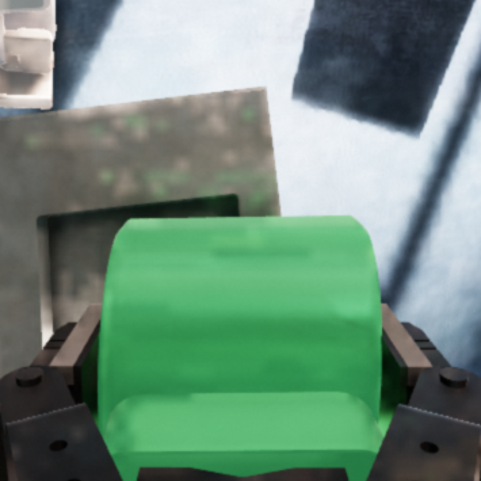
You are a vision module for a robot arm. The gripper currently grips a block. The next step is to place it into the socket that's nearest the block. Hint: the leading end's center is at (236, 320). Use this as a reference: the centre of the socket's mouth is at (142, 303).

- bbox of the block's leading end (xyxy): [117, 213, 352, 422]
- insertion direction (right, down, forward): [0.03, 0.04, 1.00]
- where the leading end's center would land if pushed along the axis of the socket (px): (236, 309)
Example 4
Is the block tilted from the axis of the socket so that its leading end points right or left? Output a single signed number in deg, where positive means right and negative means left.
-1
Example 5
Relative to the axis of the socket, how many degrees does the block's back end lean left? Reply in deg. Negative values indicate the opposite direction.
-1
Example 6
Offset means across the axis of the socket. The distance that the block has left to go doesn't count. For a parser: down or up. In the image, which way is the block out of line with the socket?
down
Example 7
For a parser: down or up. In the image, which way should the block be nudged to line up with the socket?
up
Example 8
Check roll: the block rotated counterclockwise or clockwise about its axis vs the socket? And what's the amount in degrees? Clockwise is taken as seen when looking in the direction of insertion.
clockwise, 5 degrees
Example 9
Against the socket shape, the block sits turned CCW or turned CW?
CW
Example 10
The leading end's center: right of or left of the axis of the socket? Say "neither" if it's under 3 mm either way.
right
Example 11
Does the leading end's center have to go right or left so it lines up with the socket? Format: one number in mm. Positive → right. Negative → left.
-30.4
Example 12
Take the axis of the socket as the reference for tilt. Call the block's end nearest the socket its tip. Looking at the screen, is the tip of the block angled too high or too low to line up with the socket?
Too high
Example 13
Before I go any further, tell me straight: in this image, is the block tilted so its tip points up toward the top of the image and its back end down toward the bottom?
Yes
